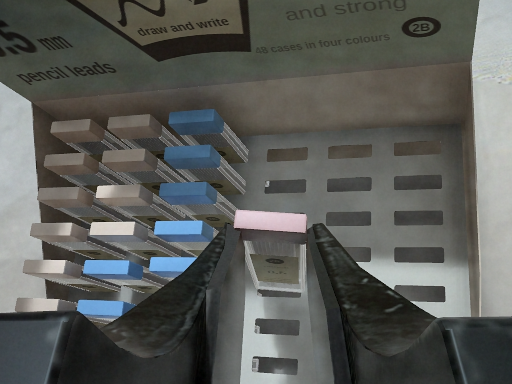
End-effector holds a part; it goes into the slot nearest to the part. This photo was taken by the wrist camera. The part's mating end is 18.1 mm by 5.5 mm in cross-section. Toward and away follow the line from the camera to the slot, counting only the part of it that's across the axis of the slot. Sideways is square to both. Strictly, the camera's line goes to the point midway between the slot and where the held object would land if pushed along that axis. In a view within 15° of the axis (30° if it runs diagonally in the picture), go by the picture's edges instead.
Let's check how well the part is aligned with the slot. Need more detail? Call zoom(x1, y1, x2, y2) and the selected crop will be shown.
zoom(150, 180, 350, 380)
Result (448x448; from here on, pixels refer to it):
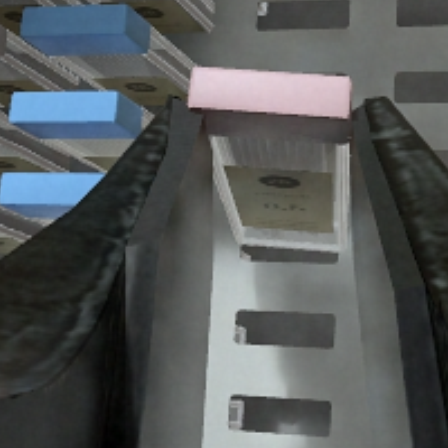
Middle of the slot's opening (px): (289, 245)
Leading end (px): (292, 233)
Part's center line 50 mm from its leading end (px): (278, 149)
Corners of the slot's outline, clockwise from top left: (241, 227), (340, 229), (338, 264), (239, 261)
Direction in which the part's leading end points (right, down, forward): [0.07, 0.37, 0.93]
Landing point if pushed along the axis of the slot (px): (306, 242)
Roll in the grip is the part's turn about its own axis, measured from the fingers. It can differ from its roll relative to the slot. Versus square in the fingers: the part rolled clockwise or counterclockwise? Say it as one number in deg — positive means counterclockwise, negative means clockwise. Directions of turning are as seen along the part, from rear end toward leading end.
-6
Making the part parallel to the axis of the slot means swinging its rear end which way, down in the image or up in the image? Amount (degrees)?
Down, 9 degrees
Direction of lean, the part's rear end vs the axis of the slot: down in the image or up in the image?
Up
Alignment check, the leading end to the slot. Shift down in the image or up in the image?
Down
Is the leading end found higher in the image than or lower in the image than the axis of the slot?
Higher
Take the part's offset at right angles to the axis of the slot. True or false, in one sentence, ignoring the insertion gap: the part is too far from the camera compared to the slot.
False, it is not too far from the camera.
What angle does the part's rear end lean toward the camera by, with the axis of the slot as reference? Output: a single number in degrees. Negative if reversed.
10
